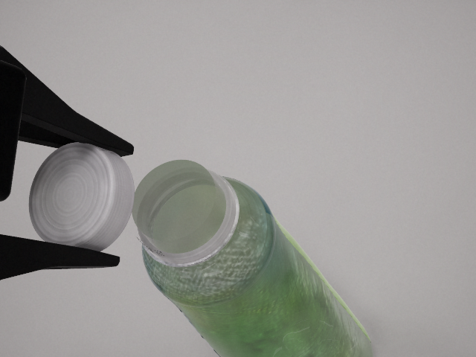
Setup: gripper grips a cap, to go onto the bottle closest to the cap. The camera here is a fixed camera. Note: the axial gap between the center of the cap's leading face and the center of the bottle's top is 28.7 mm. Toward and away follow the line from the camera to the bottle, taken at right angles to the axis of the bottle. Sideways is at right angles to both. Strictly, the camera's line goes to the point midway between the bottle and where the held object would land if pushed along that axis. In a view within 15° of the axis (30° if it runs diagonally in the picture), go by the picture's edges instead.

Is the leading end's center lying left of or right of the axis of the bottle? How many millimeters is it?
23 mm left
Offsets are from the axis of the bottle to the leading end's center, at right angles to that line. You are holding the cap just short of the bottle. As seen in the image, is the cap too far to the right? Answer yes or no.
No
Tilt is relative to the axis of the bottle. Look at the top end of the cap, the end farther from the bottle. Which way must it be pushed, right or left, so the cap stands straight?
Right
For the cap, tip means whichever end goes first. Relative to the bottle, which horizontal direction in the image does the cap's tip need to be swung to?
Left
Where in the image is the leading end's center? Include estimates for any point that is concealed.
[91, 201]
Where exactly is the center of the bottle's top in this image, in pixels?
[173, 199]
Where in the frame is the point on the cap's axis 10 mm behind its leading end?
[74, 195]
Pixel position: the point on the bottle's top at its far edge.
[148, 172]
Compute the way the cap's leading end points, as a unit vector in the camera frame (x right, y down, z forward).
[0.56, 0.23, 0.80]
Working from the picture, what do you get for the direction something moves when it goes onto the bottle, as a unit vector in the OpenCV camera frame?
[0.34, 0.45, 0.83]
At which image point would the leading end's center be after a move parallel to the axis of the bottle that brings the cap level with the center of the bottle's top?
[122, 234]
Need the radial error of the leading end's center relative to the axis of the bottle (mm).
24
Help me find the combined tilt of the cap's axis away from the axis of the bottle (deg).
18
